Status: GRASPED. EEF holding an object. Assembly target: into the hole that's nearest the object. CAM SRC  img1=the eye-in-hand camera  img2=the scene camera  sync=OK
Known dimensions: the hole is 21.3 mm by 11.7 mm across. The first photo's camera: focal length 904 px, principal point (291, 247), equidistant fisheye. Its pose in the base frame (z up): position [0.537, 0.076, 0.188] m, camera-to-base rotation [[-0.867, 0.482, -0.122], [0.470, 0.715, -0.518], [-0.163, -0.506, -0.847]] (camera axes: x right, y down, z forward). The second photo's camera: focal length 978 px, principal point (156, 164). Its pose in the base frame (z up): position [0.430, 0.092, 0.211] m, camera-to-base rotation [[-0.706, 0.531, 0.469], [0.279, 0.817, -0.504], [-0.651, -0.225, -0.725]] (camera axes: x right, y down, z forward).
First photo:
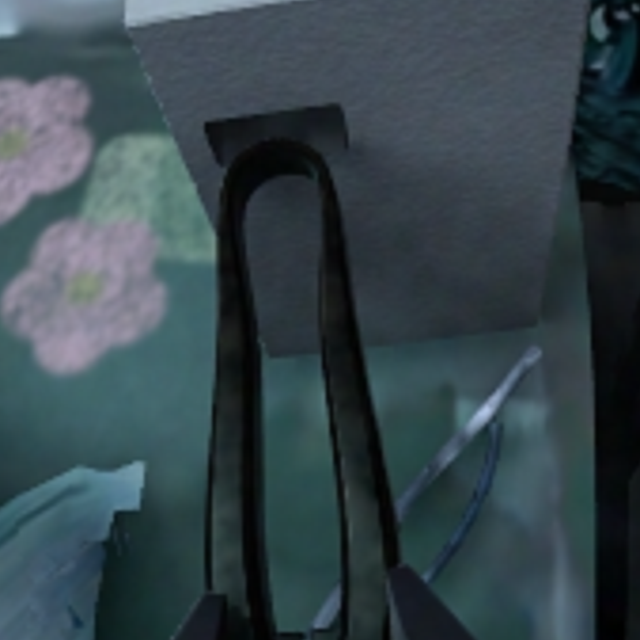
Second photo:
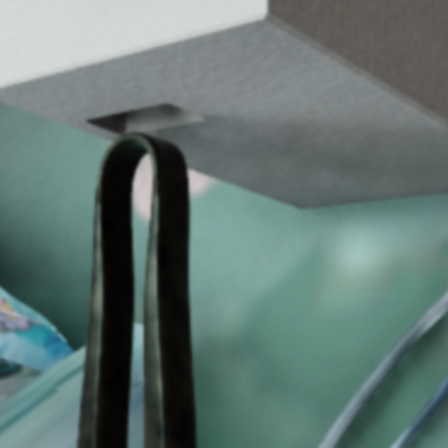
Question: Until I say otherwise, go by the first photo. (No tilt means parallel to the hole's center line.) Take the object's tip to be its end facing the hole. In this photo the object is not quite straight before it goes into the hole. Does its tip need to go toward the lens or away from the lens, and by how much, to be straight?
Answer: Away from the lens, 3°
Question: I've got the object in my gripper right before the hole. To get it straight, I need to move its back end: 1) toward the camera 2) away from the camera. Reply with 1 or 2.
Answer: 1
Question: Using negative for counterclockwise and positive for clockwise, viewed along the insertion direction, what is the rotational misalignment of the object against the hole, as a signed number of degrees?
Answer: -4°
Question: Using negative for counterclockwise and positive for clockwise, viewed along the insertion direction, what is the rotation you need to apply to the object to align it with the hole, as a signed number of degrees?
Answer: +4°
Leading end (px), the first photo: (277, 152)
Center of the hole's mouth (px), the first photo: (277, 136)
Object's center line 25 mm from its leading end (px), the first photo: (287, 303)
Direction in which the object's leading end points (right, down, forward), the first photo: [-0.06, -0.87, 0.48]
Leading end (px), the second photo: (143, 135)
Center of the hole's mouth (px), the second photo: (144, 120)
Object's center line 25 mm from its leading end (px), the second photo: (139, 268)
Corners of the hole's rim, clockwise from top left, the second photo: (82, 120), (168, 102), (208, 119), (123, 135)
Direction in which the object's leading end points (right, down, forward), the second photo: [0.02, -0.97, 0.22]
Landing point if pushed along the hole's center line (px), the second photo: (143, 120)
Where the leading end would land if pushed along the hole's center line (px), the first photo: (276, 136)
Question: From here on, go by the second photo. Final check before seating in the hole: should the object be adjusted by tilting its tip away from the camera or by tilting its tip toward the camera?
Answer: It should be adjusted by tilting its tip 2° away from the camera.
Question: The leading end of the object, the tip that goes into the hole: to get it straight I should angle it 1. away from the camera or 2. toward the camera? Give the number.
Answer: 1
